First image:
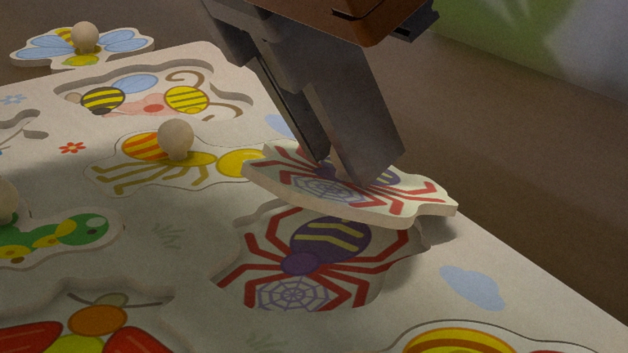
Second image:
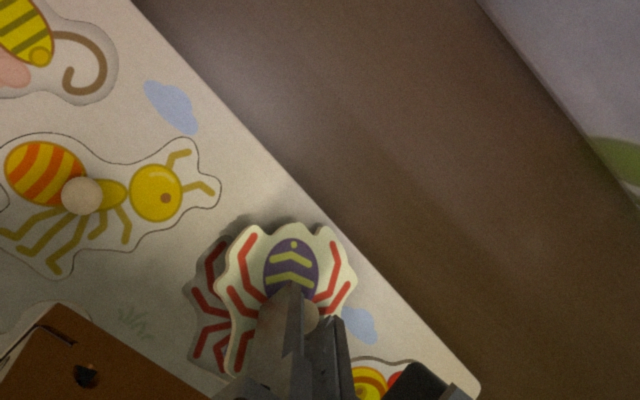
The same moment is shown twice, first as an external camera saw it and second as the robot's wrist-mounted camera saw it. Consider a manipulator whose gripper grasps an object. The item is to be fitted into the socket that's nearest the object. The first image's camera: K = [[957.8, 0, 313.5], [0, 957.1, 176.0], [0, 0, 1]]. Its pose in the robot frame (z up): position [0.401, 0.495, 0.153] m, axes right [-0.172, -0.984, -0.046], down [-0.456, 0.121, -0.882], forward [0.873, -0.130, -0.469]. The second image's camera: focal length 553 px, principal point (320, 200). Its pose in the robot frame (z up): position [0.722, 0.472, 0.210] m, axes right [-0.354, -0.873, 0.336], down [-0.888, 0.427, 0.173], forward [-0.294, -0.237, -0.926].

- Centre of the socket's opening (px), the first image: (319, 247)
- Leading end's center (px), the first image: (349, 188)
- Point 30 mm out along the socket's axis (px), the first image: (315, 153)
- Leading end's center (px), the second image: (288, 303)
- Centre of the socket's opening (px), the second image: (258, 307)
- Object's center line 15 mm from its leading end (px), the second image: (309, 304)
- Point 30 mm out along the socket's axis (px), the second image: (278, 338)
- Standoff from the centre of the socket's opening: 16 mm
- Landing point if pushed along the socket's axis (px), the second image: (276, 289)
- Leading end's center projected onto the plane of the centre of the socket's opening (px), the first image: (350, 236)
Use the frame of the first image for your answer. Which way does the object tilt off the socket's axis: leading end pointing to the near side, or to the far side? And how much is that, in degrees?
Near side, 13°
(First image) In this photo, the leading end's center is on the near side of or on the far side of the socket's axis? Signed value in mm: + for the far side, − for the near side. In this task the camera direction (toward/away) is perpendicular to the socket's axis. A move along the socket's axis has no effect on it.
5
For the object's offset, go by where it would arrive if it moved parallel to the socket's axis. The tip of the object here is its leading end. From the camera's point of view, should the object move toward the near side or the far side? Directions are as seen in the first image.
Toward the near side.
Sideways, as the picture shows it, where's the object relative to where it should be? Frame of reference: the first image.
Too far right
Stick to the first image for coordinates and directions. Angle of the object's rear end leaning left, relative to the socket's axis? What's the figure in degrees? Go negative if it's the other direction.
-17
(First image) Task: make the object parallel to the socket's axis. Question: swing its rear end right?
No
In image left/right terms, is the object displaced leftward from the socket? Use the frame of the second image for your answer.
No
